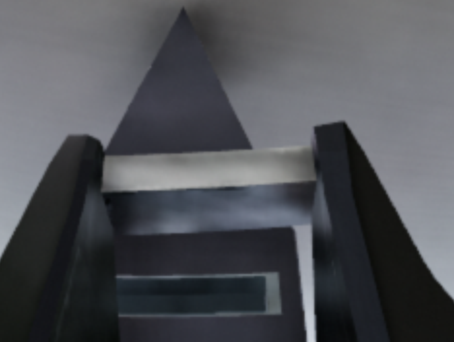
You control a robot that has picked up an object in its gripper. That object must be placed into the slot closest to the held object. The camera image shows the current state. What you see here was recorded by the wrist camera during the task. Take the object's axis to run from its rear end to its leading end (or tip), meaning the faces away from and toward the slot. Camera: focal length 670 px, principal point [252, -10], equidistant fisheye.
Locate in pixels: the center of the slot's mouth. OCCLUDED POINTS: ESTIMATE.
[174, 296]
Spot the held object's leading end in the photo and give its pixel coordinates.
[216, 213]
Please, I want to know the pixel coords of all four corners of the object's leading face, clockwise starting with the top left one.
[115, 201], [315, 190], [321, 223], [114, 235]
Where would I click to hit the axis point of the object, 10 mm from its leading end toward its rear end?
[214, 174]
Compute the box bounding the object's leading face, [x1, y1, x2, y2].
[114, 190, 321, 235]
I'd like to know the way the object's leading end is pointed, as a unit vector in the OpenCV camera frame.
[-0.01, 0.79, 0.62]
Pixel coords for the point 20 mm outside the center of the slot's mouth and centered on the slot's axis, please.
[163, 236]
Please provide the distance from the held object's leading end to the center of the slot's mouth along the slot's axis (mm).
21.4 mm
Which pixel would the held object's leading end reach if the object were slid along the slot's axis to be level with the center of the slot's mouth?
[220, 280]
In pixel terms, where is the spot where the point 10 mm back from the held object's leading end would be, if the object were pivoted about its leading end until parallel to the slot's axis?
[214, 174]
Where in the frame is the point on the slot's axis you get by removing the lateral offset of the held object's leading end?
[162, 231]
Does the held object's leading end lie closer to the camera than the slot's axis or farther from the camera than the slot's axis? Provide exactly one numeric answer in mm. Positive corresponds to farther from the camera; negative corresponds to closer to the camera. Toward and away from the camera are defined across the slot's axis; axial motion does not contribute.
2.1
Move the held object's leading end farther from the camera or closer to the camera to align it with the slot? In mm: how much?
Closer, 2.1 mm
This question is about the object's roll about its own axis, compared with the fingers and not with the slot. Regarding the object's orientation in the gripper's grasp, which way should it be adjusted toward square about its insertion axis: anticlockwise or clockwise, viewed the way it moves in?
Clockwise
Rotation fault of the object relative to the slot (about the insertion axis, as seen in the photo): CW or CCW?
CCW
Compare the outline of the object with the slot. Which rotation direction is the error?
Counterclockwise
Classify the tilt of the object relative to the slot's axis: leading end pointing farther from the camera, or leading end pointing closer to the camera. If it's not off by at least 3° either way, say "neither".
neither
